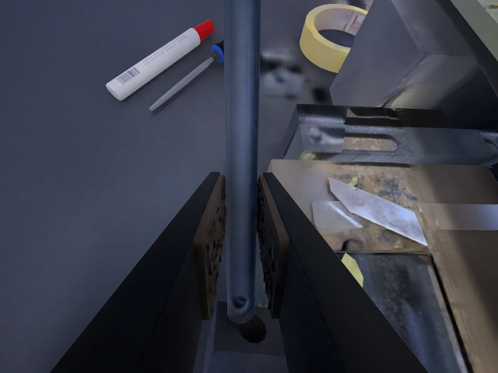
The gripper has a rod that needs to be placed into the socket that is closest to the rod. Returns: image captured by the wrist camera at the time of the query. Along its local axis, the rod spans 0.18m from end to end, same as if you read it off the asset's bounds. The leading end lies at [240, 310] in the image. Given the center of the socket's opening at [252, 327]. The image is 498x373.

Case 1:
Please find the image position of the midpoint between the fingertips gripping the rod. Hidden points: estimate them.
[241, 199]
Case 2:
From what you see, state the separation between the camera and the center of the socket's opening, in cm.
11.0 cm
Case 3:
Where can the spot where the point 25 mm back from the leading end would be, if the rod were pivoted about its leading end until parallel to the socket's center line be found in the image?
[253, 267]
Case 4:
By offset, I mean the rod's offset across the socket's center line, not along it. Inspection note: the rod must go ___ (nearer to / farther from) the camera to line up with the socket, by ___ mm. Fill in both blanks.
Nearer to, 2 mm
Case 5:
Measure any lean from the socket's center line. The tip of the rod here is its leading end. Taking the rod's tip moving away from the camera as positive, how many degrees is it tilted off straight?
5°
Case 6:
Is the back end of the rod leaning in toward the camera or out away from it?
toward
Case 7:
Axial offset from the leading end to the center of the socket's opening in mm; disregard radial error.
4 mm
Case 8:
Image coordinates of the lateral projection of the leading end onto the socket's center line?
[254, 320]
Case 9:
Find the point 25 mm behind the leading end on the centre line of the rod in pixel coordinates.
[241, 266]
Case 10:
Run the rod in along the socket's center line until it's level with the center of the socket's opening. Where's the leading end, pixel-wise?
[239, 316]
